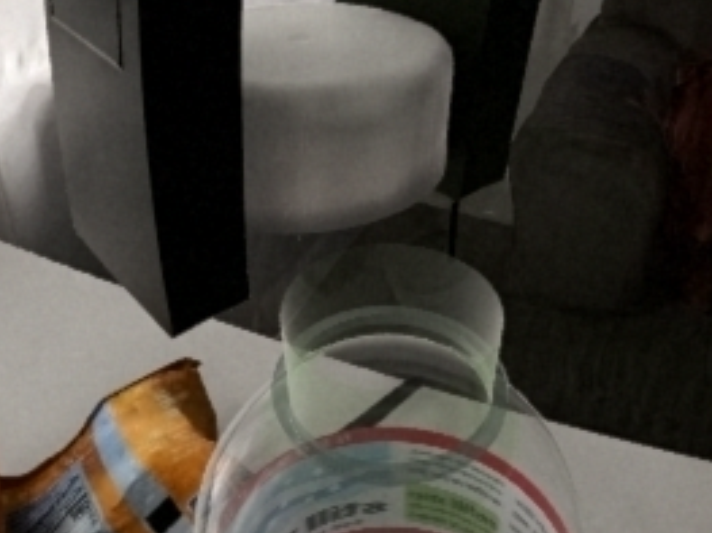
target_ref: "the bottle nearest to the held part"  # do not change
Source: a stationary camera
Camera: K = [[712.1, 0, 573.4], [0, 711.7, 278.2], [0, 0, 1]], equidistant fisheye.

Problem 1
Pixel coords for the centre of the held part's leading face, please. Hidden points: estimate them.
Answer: (300, 153)

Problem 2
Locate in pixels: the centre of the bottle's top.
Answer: (390, 381)

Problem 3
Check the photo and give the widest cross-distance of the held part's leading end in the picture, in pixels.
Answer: 290 px

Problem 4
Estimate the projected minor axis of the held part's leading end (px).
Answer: 135 px

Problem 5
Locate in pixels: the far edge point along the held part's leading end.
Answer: (308, 98)

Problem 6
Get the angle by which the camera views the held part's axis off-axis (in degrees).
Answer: 63 deg

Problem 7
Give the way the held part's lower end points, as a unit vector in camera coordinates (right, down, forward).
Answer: [-0.17, 0.80, 0.57]

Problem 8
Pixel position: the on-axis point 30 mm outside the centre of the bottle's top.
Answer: (396, 147)

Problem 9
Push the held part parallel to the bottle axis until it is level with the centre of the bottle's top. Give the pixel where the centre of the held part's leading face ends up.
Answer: (314, 375)

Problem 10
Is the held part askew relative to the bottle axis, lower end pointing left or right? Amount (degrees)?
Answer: 0 deg

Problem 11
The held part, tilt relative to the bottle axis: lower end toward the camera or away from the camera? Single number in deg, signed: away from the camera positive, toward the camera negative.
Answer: -1

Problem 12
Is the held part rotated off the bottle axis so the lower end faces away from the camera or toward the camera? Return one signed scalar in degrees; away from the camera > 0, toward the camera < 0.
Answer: -1

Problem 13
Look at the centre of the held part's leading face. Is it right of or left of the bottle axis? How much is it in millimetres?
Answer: Left, 8.9 mm
